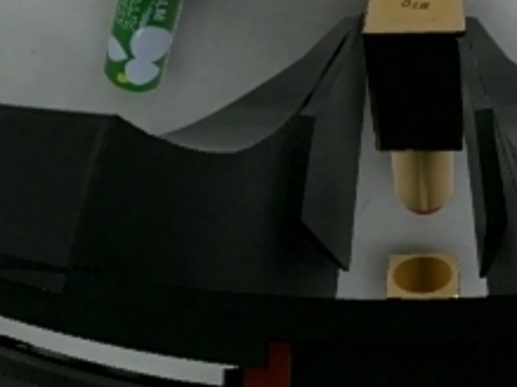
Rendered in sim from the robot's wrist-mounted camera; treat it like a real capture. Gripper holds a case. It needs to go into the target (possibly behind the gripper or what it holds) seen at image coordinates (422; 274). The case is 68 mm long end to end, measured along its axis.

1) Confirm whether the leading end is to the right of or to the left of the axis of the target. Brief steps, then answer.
Leading end at (424, 201), target at (422, 274)
Gap along the axis ≈ 27.3 mm
Pushed straight in, it lands at (428, 268)
Its miss has a component of 6.8 px right
Scale that way ≈ 3.09 px/mm
Offset = 6.8 / 3.09 = 2.2 mm
Answer: Right

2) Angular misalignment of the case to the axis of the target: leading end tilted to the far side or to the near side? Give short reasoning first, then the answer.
If it were straight, the case would be seen about 57° from end-on
It's seen about 42° from end-on
Its rear end leans 57 - 42 = 15° to the near side, so its leading end points to the far side
Answer: Far side

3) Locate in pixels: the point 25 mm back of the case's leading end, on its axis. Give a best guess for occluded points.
(421, 141)

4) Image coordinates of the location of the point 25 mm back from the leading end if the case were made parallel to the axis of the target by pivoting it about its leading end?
(420, 128)

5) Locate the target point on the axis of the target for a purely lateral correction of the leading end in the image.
(417, 206)
